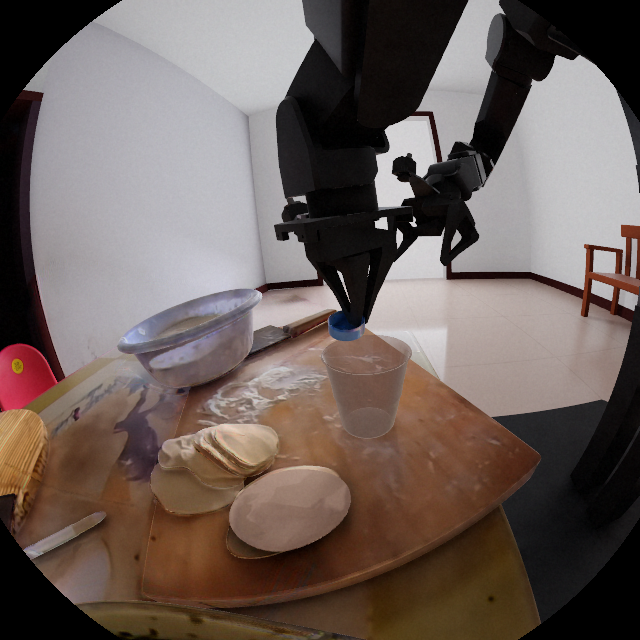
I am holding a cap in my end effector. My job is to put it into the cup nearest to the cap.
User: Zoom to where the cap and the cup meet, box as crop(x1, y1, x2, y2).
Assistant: crop(250, 220, 430, 400)
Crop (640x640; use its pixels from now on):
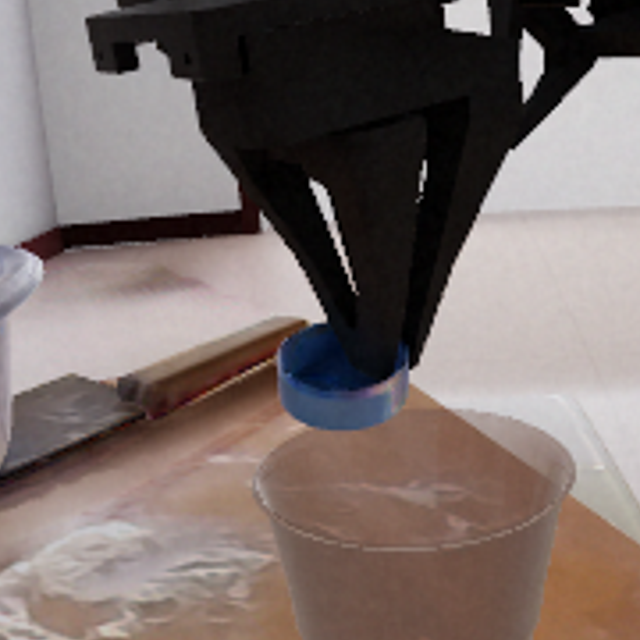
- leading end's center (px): (343, 393)
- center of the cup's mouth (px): (413, 466)
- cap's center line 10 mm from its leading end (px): (342, 361)
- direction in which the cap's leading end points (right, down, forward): [0.09, 0.84, 0.54]
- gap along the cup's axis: 7 mm
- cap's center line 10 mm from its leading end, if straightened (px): (341, 357)
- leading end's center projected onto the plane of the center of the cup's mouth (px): (345, 418)
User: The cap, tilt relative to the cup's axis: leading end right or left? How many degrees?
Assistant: left, 3 deg
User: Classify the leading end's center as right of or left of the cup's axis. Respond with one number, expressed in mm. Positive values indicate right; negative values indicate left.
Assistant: -16
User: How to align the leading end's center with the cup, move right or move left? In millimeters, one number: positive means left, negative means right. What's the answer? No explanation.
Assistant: -16
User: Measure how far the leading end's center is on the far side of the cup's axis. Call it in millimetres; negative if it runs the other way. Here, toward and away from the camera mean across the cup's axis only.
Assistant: 33
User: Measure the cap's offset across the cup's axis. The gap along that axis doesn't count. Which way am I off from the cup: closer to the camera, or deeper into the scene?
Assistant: Deeper into the scene.
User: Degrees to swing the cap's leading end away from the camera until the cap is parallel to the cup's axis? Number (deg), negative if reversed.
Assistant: -16
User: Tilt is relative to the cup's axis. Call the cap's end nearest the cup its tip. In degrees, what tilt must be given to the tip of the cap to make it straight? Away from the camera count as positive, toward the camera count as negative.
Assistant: -16°
